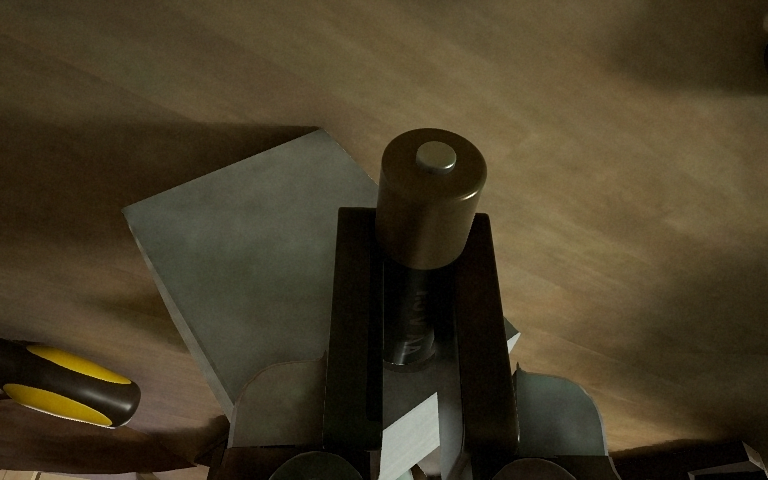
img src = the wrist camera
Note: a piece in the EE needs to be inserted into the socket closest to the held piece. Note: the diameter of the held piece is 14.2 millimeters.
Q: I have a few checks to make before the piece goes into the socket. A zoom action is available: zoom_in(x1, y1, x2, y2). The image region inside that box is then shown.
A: zoom_in(250, 140, 540, 430)
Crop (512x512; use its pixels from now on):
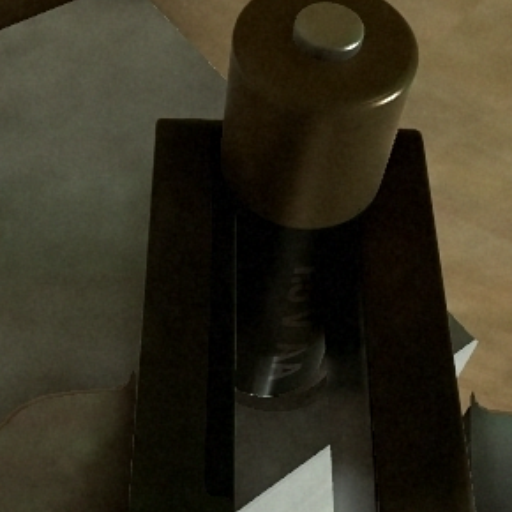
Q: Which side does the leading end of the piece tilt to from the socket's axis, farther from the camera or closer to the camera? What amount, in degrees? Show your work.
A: Leading end at [262, 343]
50 mm back along its center line: [329, 27]
If it were straight, that would be at [329, 22]
The difference has a component of 5.5 px closer to the camera
At about 9.09 px/mm, that's 5.5 / 9.09 = 0.6 mm
Its tail end leans asin(0.6 / 50) = 1° that way, so its leading end points farther from the camera
So: farther, 1°
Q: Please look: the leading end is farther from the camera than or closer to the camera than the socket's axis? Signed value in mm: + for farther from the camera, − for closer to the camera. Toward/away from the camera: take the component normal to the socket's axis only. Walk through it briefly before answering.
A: Leading end at [262, 343], socket at [271, 334]
Gap along the axis ≈ 0.7 mm
Pushed straight in, it lands at [261, 346]
Its miss has a component of 14.0 px closer to the camera
Scale that way ≈ 7.56 px/mm
Offset = 14.0 / 7.56 = 1.9 mm
So: -1.9
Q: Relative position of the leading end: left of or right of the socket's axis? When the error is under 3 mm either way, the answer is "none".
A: none
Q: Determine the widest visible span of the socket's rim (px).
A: 135 px
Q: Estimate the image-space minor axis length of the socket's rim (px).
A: 118 px
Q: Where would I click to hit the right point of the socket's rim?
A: [337, 349]
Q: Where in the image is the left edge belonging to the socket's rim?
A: [205, 319]
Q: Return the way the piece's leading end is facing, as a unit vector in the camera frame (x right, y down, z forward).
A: [-0.08, 0.61, 0.79]
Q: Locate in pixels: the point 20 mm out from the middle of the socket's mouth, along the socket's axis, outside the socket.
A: [292, 238]
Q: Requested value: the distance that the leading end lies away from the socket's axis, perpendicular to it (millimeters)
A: 2.0 mm
